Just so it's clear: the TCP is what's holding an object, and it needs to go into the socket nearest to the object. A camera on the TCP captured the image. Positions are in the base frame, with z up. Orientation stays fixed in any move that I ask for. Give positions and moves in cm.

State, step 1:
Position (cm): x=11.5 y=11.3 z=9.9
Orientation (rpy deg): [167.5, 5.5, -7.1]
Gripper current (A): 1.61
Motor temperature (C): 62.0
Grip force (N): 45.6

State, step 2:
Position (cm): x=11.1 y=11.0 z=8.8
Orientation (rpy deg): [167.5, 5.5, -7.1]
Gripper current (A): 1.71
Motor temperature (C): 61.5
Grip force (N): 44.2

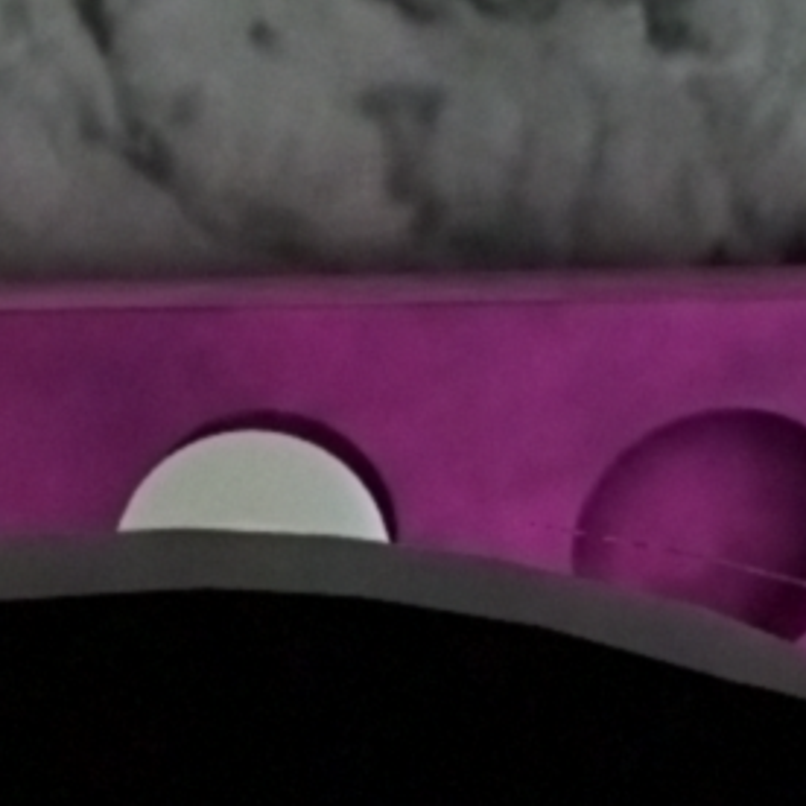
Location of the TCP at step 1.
x=11.5 y=11.3 z=9.9

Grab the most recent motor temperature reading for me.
61.5 C

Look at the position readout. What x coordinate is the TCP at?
11.1 cm

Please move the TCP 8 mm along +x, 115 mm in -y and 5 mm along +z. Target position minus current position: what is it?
x=0.8 y=-11.5 z=0.5
